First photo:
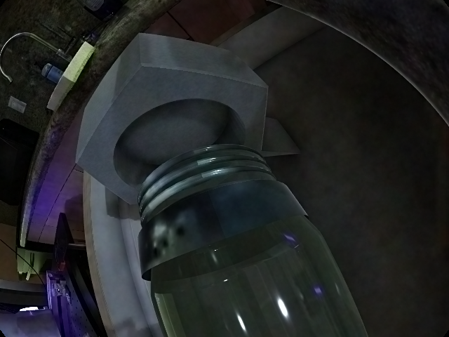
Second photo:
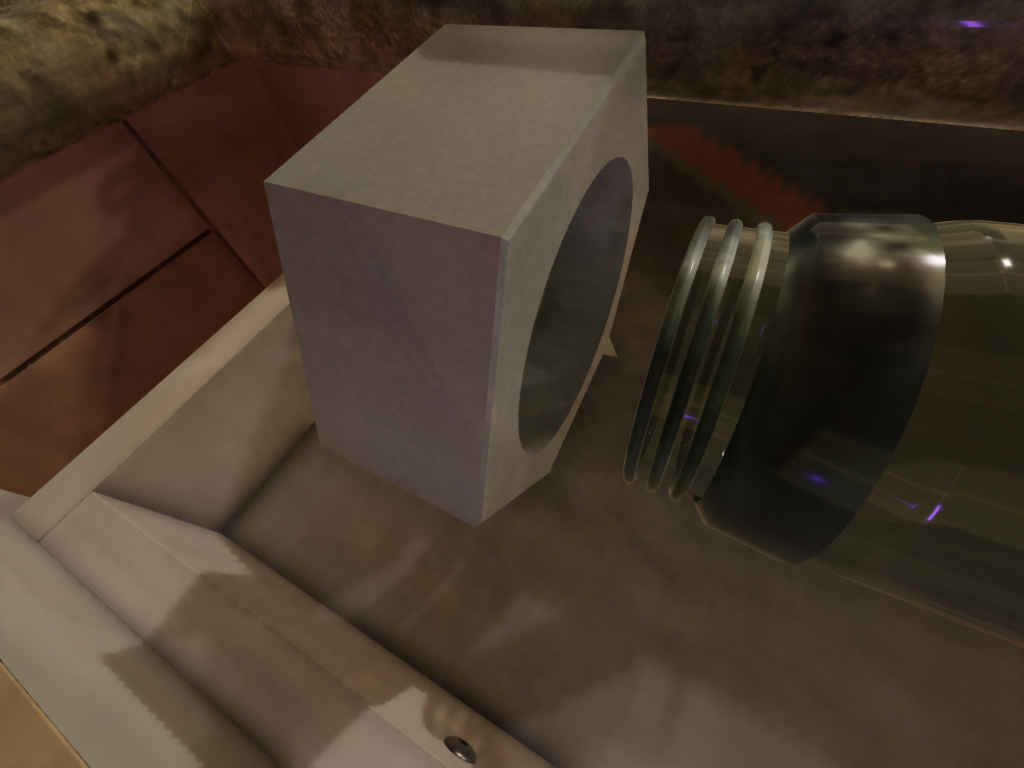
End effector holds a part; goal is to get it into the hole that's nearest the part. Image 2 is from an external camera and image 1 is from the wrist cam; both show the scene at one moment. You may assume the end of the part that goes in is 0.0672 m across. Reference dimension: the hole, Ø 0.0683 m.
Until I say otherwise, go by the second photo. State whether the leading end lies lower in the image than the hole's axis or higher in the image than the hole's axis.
lower
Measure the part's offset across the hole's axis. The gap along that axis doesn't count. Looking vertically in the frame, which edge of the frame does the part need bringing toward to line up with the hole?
The top edge
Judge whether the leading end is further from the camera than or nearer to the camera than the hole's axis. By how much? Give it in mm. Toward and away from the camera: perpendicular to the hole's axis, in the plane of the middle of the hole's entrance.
further, 6 mm
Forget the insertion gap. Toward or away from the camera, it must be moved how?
Toward the camera
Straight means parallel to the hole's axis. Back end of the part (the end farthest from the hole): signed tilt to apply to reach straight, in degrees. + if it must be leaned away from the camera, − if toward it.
3°
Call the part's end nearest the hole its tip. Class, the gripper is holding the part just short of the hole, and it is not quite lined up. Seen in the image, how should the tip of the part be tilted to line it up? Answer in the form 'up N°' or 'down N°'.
up 3°
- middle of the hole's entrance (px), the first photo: (182, 157)
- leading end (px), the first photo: (204, 191)
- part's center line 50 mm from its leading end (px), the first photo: (245, 298)
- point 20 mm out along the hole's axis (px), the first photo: (194, 191)
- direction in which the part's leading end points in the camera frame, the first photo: [-0.34, -0.77, 0.55]
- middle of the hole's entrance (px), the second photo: (583, 320)
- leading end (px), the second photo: (662, 356)
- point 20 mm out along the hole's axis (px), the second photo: (668, 345)
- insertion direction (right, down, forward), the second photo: [-0.89, -0.33, 0.33]
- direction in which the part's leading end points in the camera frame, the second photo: [-0.88, -0.28, 0.38]
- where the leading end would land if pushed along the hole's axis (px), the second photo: (584, 332)
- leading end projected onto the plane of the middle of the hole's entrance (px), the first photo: (192, 159)
